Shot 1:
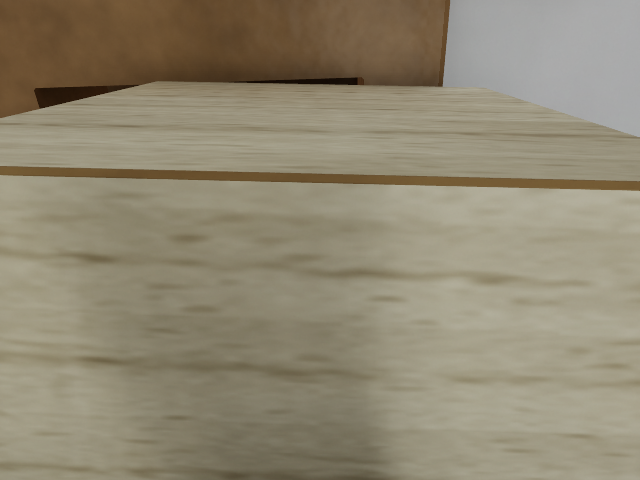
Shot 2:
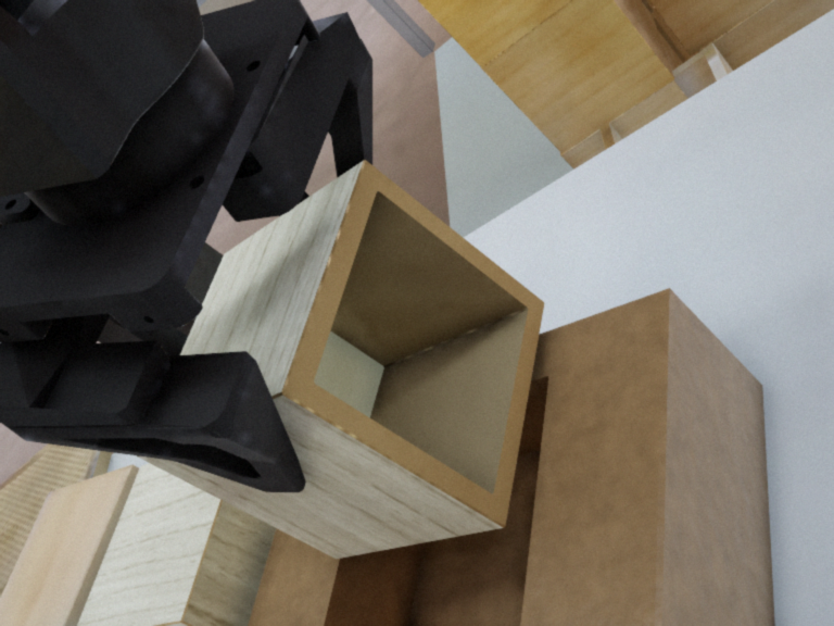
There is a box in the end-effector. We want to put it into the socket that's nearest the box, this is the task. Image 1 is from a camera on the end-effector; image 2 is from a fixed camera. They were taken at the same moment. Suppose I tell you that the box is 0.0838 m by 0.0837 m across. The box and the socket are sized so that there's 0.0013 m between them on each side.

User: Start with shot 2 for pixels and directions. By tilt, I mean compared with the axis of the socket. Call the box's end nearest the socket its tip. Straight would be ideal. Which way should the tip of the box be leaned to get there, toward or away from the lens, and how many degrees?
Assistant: Away from the lens, 4°
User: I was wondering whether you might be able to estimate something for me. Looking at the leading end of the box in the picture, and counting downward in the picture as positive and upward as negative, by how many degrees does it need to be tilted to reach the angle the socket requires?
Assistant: +2°
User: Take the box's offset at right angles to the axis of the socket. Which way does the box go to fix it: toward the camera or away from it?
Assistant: Toward the camera, 16.9 mm.
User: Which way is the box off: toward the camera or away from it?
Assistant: Away from the camera, 16.9 mm.
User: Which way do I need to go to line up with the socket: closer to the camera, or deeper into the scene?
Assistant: Closer to the camera.
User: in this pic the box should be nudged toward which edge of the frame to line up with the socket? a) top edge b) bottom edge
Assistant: b
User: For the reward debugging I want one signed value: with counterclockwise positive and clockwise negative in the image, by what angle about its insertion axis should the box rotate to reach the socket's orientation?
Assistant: 3°
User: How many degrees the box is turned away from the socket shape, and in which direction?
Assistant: 3° clockwise
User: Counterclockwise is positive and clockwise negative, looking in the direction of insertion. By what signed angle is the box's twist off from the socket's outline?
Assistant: -3°
